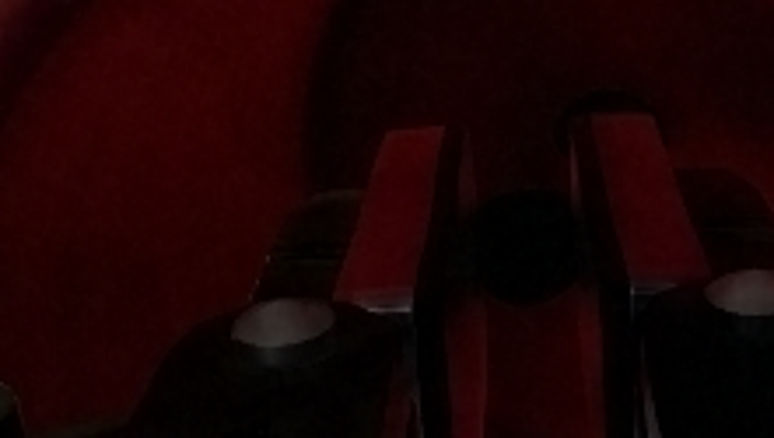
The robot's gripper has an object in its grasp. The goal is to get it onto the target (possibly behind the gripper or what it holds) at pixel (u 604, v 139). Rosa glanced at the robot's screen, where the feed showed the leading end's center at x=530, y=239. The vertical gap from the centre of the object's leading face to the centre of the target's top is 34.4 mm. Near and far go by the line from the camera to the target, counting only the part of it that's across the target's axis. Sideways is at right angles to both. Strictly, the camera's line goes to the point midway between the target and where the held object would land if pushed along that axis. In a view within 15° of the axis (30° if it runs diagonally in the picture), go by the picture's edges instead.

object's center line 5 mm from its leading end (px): x=526, y=249

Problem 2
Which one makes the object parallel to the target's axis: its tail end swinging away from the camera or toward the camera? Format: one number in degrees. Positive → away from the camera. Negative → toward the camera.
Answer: +11

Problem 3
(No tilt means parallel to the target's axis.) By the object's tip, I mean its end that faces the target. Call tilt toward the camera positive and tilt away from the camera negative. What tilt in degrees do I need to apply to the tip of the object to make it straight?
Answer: +11°
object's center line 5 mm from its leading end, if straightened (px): x=520, y=259

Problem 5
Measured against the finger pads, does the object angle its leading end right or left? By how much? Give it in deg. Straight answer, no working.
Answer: 4° right
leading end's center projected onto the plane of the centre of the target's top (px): x=583, y=132
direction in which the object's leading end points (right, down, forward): [0.05, -0.18, 0.98]
